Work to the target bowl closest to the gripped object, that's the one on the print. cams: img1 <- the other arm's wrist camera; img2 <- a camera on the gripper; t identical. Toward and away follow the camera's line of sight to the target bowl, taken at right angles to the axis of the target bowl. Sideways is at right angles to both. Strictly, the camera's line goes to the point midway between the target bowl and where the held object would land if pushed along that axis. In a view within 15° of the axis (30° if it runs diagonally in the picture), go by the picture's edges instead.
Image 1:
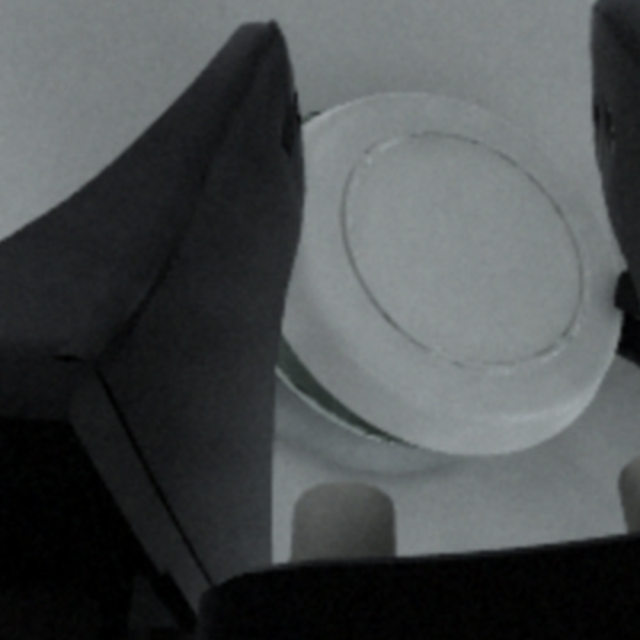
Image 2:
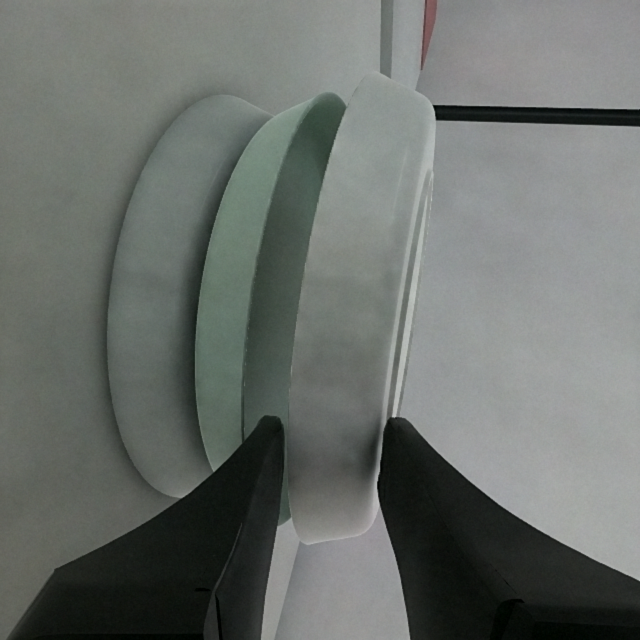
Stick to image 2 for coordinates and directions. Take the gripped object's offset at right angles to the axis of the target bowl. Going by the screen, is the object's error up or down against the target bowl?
The error is up on the screen.
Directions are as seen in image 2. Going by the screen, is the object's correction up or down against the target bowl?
The correction is down on the screen.
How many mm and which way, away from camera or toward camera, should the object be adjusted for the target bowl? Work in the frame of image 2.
9.3 mm away from the camera.
